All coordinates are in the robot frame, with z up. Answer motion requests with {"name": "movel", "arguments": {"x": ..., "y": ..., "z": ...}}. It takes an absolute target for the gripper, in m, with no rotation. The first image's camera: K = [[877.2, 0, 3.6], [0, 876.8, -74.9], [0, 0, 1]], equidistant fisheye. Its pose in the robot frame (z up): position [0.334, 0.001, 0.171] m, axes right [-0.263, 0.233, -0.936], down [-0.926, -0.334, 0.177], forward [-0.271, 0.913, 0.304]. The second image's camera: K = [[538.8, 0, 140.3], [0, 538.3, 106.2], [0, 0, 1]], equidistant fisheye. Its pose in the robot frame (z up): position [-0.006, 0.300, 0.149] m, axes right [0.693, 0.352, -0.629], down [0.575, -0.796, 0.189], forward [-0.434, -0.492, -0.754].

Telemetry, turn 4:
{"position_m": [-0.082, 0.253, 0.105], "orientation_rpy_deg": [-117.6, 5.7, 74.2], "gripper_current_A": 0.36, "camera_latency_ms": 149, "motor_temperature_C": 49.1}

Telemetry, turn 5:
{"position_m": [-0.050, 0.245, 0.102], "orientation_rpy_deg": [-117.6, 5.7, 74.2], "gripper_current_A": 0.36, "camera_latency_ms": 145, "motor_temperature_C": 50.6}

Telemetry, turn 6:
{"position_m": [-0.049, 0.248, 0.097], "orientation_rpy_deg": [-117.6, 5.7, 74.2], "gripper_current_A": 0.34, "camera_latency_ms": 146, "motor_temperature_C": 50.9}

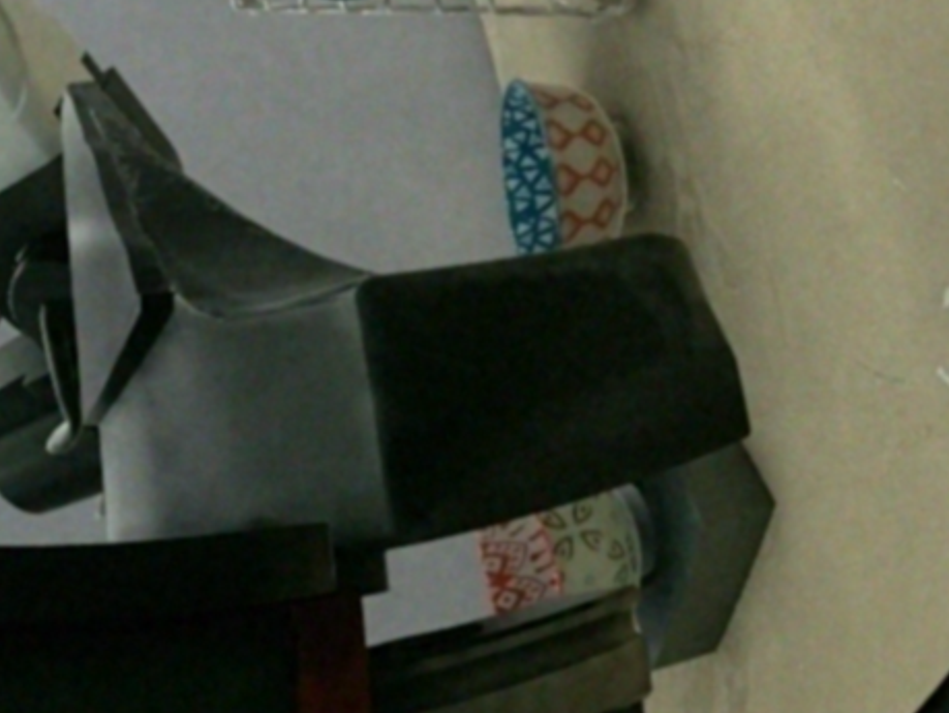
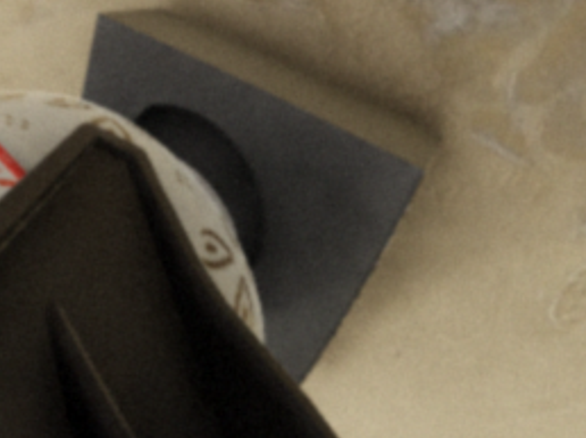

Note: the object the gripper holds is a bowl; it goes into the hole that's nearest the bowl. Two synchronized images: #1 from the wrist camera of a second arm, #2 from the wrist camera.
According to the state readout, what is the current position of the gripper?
[-0.049, 0.248, 0.097]
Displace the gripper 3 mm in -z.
{"name": "movel", "arguments": {"x": -0.049, "y": 0.248, "z": 0.094}}
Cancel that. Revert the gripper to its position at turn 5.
{"name": "movel", "arguments": {"x": -0.050, "y": 0.245, "z": 0.102}}
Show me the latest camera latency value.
146 ms
